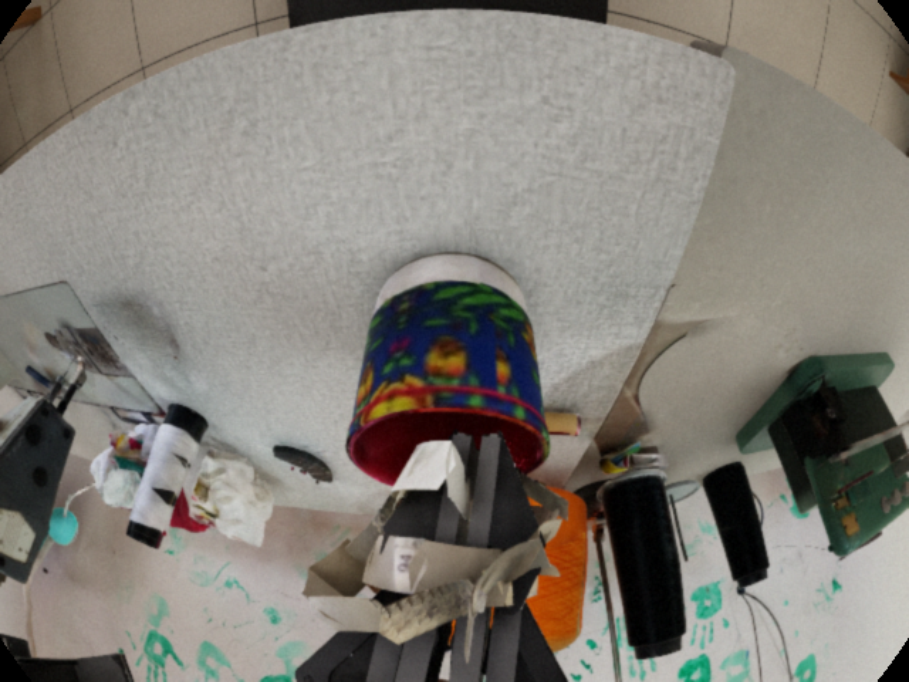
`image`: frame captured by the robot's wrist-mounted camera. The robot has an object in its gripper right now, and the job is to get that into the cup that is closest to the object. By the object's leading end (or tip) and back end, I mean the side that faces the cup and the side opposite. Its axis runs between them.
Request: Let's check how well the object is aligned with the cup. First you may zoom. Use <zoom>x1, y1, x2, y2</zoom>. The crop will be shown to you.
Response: <zoom>200, 160, 700, 660</zoom>
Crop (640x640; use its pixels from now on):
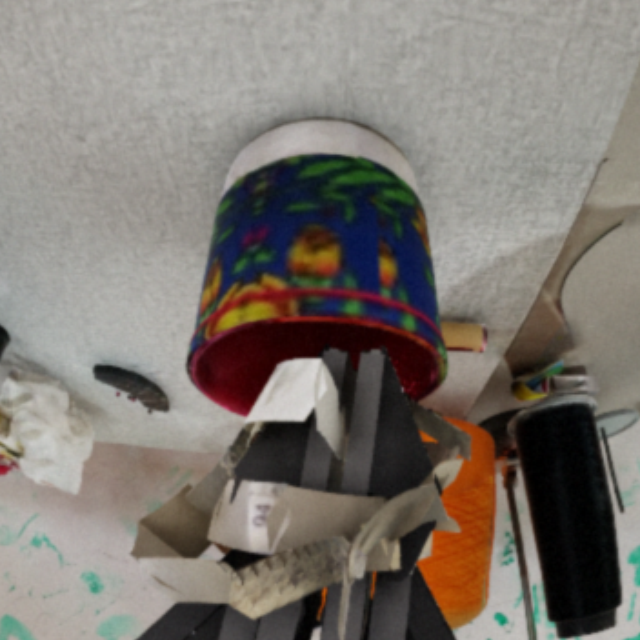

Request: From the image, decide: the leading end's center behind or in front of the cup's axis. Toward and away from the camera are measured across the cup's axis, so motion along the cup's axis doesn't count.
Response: in front

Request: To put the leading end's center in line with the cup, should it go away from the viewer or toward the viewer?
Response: away

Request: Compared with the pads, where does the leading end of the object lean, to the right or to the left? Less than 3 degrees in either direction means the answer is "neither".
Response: left

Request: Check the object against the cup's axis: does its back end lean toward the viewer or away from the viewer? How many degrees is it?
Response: 5 degrees away

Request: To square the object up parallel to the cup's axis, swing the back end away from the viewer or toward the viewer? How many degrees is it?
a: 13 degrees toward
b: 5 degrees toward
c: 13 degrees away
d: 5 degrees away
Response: b

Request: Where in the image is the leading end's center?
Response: [344, 413]

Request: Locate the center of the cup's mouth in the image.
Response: [316, 382]

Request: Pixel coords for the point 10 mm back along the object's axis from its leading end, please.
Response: [345, 448]

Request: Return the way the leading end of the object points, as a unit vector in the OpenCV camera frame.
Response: [0.00, -0.77, 0.63]

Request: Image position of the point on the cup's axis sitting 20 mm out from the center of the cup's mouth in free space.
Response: [315, 442]

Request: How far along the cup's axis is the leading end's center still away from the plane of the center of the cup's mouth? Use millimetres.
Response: 16.0 mm

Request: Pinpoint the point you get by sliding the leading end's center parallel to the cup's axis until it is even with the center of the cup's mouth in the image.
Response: [343, 362]

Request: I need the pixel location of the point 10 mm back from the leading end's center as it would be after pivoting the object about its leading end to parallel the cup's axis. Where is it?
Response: [345, 447]

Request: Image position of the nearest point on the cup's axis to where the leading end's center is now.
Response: [316, 429]
